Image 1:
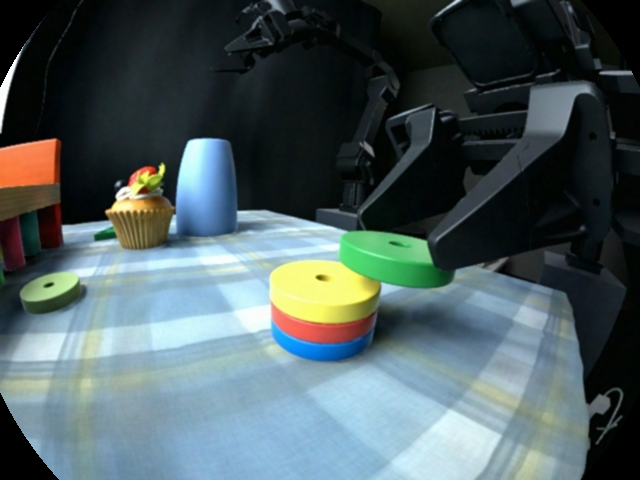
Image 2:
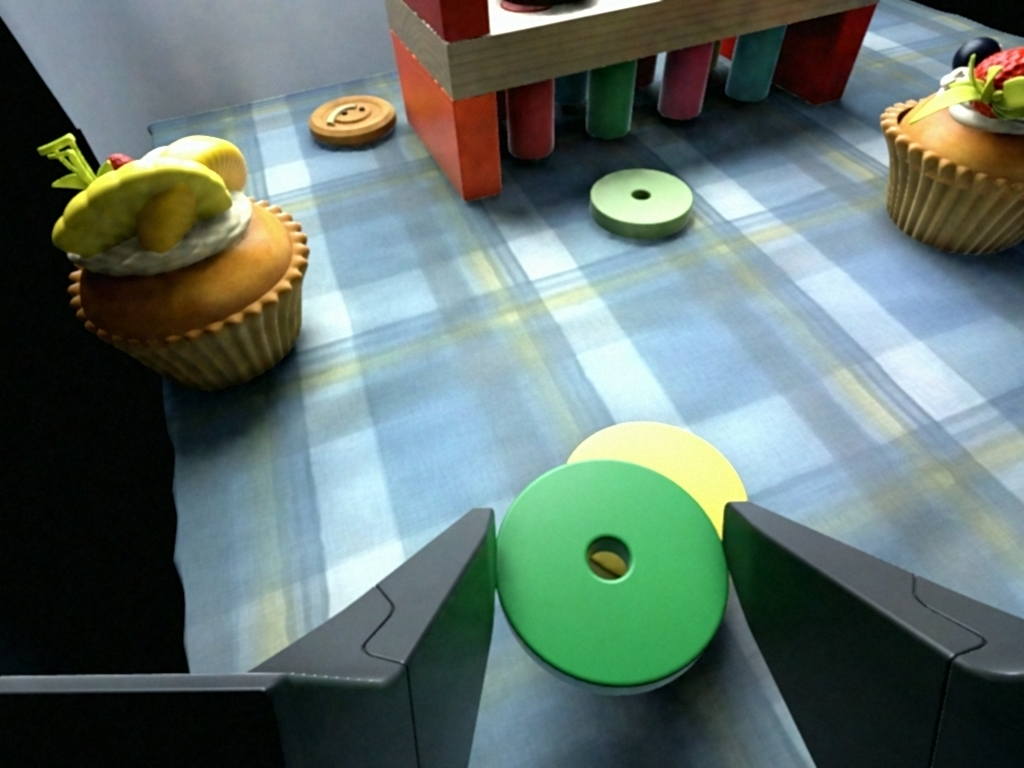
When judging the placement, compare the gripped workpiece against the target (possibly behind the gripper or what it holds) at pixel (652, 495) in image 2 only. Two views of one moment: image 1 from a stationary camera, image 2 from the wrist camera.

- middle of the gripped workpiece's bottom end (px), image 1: (396, 265)
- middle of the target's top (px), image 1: (326, 277)
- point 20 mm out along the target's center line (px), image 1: (330, 226)
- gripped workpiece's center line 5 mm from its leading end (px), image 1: (399, 251)
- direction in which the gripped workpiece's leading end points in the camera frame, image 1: [-0.11, 0.97, 0.22]
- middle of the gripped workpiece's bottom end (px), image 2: (606, 572)
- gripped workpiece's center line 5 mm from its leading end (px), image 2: (607, 563)
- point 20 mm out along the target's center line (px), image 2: (666, 446)
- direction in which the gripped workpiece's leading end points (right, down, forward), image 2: [0.06, 0.62, 0.79]
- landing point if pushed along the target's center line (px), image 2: (602, 589)
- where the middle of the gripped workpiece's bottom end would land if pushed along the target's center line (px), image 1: (392, 287)

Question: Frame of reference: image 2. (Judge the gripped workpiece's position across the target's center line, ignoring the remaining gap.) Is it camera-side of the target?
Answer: Yes.

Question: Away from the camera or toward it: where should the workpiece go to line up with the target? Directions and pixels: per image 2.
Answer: Away from it

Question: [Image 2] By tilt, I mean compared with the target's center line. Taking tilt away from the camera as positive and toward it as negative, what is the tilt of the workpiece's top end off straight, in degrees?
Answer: -3°
